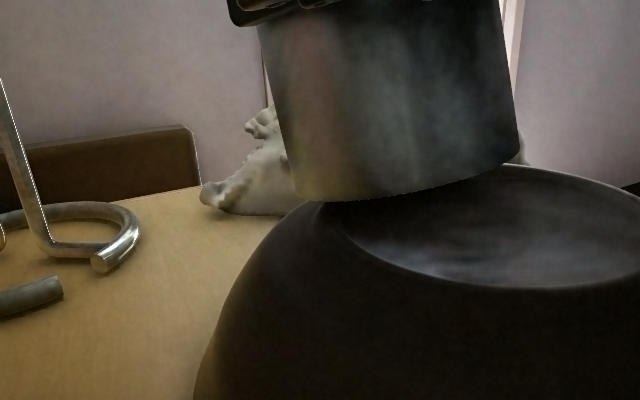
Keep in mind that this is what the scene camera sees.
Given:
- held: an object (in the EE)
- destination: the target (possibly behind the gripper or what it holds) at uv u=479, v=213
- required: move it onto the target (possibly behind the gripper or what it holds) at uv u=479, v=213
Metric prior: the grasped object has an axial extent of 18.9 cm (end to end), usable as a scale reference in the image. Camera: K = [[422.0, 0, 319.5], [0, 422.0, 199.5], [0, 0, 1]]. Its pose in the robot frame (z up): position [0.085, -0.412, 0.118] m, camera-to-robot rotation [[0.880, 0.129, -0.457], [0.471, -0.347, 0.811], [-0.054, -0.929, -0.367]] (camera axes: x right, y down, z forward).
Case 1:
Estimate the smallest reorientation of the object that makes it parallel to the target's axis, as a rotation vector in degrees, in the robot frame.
[3, 13, 0]

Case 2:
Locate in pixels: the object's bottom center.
[401, 168]

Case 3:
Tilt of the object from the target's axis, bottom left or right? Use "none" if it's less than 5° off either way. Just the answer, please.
Right

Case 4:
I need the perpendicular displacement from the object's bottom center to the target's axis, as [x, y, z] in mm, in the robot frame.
[30.0, -10.2, 0.0]

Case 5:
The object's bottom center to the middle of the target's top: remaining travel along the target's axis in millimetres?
10 mm

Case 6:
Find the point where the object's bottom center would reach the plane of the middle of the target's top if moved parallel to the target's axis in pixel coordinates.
[401, 192]

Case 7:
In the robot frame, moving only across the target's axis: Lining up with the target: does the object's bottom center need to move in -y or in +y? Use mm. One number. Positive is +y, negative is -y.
-10

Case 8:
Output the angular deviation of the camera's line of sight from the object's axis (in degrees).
79°

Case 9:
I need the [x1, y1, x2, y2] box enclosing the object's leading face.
[296, 141, 519, 202]

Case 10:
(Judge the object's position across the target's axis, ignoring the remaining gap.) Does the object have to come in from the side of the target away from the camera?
Yes

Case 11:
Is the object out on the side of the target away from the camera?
Yes

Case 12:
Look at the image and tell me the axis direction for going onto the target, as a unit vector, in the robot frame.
[0.00, 0.00, -1.00]

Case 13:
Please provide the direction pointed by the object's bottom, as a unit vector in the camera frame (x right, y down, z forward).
[0.23, 0.95, 0.21]

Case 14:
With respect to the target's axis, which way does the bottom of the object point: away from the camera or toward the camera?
Toward

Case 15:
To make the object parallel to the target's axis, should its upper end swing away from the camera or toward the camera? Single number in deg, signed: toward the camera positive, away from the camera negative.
6
